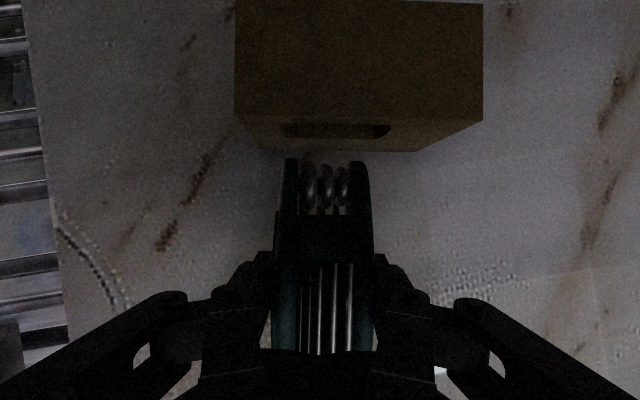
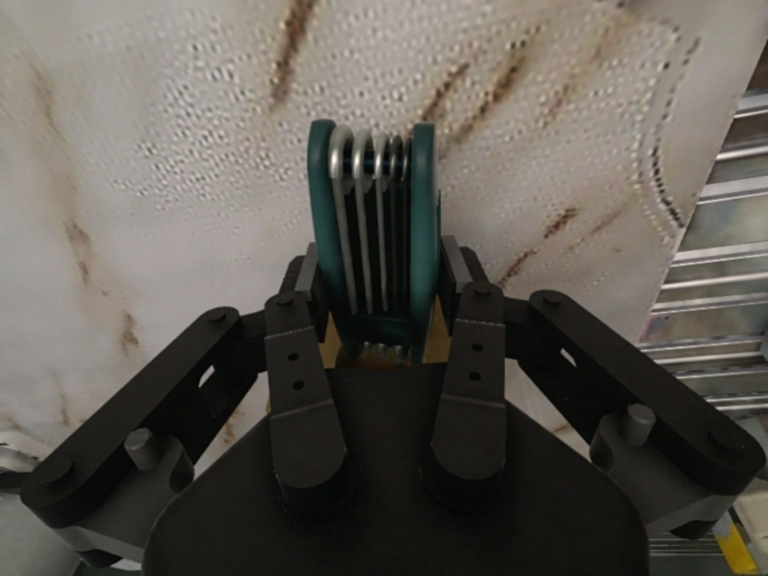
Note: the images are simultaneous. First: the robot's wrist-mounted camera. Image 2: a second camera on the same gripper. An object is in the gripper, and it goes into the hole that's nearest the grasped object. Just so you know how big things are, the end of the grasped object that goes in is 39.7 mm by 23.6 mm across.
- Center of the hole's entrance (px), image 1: (334, 131)
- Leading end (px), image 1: (323, 159)
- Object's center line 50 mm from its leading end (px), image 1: (321, 277)
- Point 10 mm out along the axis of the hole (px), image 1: (334, 155)
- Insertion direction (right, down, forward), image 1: [0.01, -1.00, 0.02]
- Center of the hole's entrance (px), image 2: (379, 367)
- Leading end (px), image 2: (387, 352)
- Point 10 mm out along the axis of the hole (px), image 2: (378, 356)
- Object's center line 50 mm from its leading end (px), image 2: (382, 279)
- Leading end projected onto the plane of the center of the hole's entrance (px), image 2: (388, 366)
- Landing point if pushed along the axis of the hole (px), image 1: (324, 132)
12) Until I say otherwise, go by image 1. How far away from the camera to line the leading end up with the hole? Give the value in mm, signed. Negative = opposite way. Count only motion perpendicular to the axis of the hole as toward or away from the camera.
-0.3
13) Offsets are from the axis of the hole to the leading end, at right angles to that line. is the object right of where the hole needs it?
no
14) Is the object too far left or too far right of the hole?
left
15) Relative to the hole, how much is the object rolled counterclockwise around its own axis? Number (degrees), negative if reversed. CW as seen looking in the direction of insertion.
-8
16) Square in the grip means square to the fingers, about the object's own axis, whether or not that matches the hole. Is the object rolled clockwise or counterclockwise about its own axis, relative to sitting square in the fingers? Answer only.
Clockwise
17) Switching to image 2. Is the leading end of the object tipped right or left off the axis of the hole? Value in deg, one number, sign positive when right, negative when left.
-1
